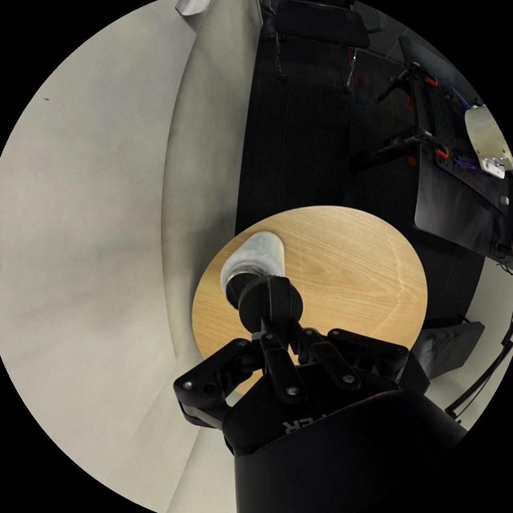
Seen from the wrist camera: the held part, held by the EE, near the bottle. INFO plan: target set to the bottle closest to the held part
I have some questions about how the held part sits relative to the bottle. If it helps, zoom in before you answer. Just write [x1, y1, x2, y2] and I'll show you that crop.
[190, 230, 350, 390]
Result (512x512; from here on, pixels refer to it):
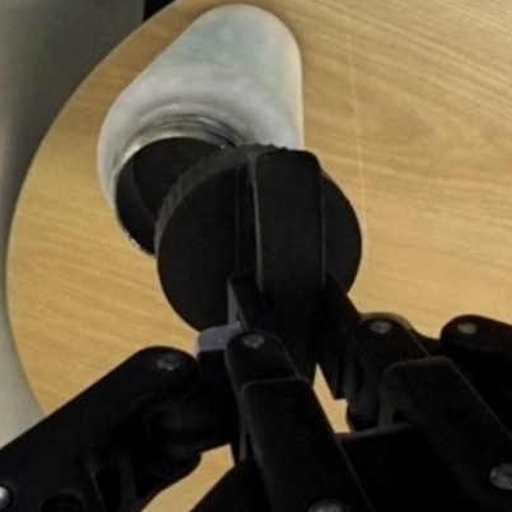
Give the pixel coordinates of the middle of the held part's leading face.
(252, 235)
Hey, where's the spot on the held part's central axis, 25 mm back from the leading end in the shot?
(265, 266)
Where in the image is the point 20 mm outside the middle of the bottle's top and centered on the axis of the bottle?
(172, 229)
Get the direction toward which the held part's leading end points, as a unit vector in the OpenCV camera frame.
[-0.10, -0.17, 0.98]
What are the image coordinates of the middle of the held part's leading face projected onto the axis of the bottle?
(177, 218)
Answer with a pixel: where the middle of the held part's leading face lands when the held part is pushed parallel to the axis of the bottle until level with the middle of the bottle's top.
(254, 220)
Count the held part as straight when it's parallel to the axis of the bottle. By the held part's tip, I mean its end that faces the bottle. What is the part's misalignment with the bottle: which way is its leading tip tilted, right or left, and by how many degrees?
Left, 12 degrees
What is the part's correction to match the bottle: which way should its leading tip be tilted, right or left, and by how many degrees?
Right, 12 degrees
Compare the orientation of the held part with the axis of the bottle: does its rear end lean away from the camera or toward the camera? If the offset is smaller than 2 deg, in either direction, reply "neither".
Toward
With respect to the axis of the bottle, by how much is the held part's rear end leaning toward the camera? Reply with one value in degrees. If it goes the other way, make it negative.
+8
